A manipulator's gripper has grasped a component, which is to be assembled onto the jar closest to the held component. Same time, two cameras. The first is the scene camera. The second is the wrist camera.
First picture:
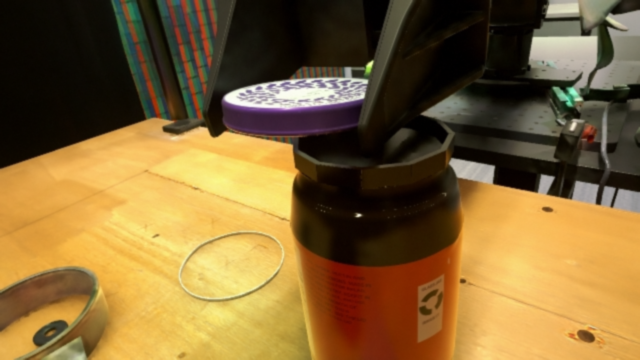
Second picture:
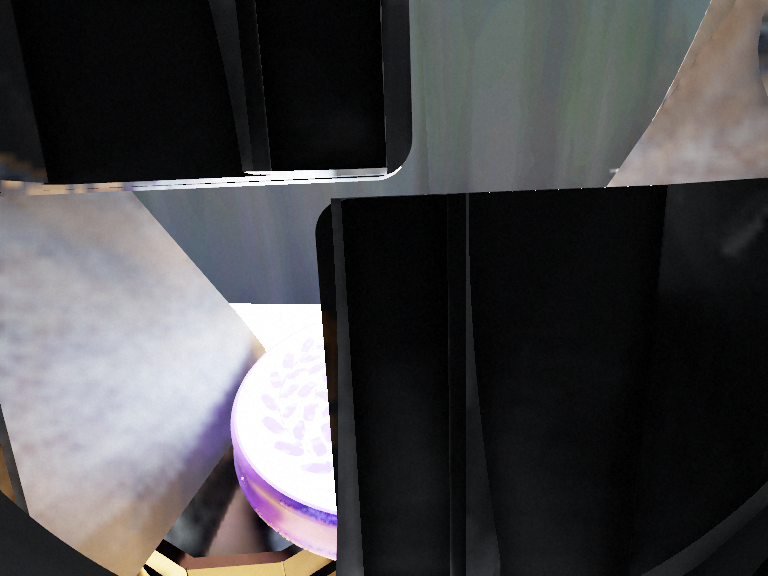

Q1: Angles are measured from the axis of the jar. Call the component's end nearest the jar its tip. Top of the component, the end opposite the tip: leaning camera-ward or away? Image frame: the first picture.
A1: Away

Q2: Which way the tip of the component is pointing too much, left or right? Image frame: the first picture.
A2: It points too much to the left.

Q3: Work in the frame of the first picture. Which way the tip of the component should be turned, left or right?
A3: It should be turned to the right.

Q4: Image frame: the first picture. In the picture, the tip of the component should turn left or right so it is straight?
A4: right

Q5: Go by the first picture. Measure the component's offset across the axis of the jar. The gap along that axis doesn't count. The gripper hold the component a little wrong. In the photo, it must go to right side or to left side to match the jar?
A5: Right side

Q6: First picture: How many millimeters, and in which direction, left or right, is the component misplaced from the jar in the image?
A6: 24.1 mm, left

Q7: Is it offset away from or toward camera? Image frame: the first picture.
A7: Away
